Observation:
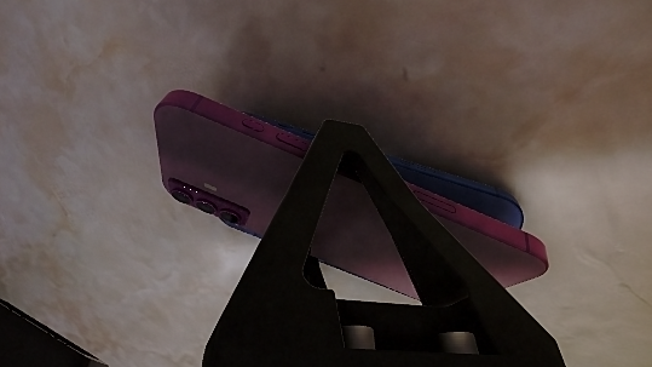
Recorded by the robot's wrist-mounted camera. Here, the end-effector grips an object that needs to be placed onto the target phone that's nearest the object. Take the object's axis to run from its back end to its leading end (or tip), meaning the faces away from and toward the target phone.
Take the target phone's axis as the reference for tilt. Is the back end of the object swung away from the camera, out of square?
Yes

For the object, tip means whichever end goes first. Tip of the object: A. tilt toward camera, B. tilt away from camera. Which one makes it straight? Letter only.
B

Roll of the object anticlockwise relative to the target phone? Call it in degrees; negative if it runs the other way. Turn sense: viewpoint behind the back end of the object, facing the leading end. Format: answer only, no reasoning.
-12.7

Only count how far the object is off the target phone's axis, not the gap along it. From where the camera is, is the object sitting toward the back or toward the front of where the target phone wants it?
front

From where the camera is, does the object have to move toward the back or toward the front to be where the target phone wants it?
back

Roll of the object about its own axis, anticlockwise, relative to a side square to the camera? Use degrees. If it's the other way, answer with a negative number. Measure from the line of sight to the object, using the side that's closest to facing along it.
-11.3
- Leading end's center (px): (332, 208)
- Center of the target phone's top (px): (343, 214)
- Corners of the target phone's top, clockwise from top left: (220, 107), (536, 207), (466, 321), (211, 220)
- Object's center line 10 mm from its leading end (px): (326, 229)
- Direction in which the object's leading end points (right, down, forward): [0.29, -0.73, 0.62]
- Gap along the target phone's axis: 25 mm
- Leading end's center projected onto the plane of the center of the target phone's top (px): (344, 181)
